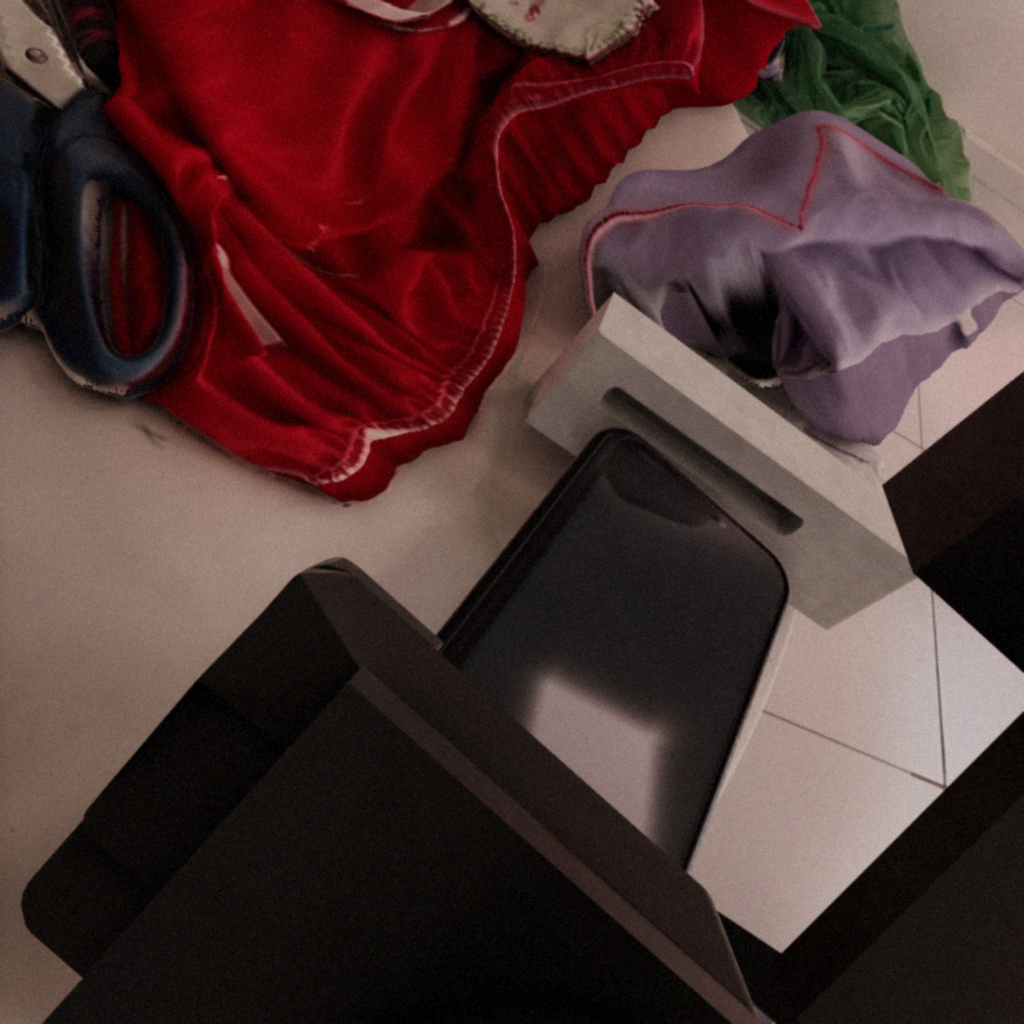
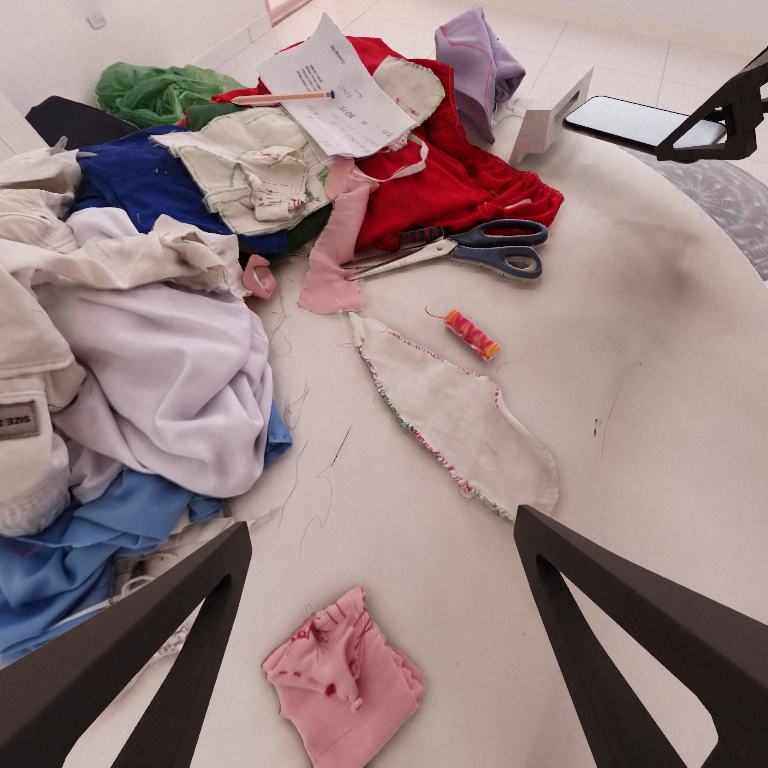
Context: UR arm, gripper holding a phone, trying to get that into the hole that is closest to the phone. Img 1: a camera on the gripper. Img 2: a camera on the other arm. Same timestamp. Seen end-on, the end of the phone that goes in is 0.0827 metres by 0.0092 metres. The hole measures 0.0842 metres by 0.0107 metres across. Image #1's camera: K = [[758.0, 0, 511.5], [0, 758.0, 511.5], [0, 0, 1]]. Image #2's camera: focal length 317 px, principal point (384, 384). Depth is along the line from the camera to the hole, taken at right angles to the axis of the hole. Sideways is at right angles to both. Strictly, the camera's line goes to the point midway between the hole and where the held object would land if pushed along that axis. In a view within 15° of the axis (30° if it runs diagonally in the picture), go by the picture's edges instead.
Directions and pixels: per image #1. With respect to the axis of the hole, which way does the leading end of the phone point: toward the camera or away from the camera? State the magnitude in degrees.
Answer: 0°
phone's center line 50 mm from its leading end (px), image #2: (614, 119)
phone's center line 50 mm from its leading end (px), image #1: (647, 595)
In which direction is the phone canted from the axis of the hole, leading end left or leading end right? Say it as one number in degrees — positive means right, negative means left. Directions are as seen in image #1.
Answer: 13
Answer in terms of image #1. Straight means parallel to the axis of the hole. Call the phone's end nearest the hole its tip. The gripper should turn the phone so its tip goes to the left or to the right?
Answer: So the tip goes to the left.
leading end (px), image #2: (576, 110)
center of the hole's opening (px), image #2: (566, 107)
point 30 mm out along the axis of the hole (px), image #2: (591, 107)
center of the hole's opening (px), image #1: (702, 464)
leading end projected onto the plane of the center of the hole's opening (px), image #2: (566, 110)
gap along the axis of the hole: 11.5 mm
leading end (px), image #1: (701, 497)
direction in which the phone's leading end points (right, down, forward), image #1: [0.48, -0.58, 0.66]
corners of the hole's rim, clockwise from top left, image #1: (613, 383), (807, 522), (784, 539), (595, 404)
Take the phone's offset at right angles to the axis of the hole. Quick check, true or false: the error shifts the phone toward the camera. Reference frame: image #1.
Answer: False
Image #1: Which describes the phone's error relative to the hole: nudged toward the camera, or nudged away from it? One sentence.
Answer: It's nudged away from the camera.
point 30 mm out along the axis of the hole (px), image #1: (694, 520)
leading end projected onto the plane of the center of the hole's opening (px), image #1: (704, 477)
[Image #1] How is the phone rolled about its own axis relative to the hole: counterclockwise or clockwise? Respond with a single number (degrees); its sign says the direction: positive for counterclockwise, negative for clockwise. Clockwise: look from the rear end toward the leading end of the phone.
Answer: 0
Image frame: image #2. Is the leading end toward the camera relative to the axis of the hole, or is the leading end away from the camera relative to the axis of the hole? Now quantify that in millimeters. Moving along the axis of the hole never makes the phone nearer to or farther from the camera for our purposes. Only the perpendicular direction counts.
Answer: away, 5.0 mm
